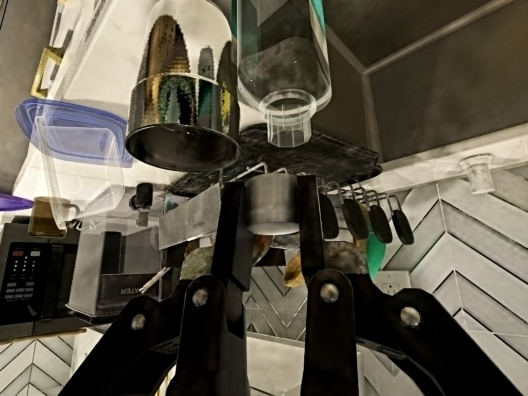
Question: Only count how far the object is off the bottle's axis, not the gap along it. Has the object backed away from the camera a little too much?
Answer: Yes
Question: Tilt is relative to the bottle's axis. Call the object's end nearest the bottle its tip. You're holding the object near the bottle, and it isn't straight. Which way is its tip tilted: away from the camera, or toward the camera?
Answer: away
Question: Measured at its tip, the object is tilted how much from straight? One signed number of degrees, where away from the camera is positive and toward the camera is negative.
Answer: +5°
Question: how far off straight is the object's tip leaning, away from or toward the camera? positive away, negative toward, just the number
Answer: +5°
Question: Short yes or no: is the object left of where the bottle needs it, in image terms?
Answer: Yes
